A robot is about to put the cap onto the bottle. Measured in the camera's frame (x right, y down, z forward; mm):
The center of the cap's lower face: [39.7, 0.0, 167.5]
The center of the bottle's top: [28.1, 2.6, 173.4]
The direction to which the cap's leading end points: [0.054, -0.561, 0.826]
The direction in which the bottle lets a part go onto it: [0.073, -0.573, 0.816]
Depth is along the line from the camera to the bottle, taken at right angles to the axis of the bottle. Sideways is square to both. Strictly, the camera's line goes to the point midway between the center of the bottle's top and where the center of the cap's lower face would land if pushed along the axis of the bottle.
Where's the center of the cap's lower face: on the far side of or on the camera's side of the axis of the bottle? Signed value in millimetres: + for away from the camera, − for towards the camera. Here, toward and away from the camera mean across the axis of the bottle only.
-2.7
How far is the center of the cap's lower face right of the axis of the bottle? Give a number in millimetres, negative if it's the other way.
12.8
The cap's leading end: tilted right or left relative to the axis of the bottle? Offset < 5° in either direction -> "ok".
ok
